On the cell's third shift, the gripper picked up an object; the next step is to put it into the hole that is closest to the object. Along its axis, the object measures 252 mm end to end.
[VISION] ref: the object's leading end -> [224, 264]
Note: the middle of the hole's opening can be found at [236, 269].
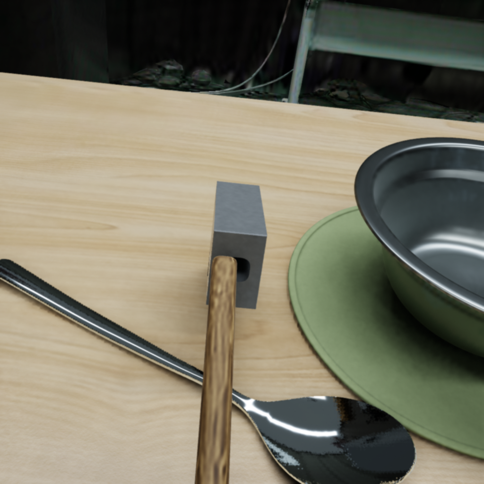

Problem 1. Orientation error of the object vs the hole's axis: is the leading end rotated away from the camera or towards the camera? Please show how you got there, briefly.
Leading end at [224, 264]
50 mm back along its center line: [215, 418]
If it were straight, that would be at [222, 375]
The difference has a component of 49.4 px away from the camera
At about 3.68 px/mm, that's 49.4 / 3.68 = 13.4 mm
Its rear end leans asin(13.4 / 50) = 16° that way, so its leading end points towards the camera
Final answer: towards
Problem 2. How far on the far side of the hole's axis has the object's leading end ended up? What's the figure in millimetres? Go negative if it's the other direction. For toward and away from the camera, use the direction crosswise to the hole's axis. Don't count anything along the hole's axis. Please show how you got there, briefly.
Leading end at [224, 264], hole at [236, 269]
Gap along the axis ≈ 24.2 mm
Pushed straight in, it lands at [224, 230]
Its miss has a component of 38.9 px towards the camera
Scale that way ≈ 2.65 px/mm
Offset = 38.9 / 2.65 = 14.7 mm
Final answer: -14.7
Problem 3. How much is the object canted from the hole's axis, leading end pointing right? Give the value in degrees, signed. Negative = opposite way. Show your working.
Leading end at [224, 264]
50 mm back along its center line: [215, 418]
If it were straight, that would be at [222, 375]
The difference has a component of 7.9 px left
At about 4.7 px/mm, that's 7.9 / 4.7 = 1.7 mm
Its rear end leans asin(1.7 / 50) = 2° that way, so its leading end points right
Final answer: 2
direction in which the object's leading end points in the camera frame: [0.01, -0.65, 0.76]
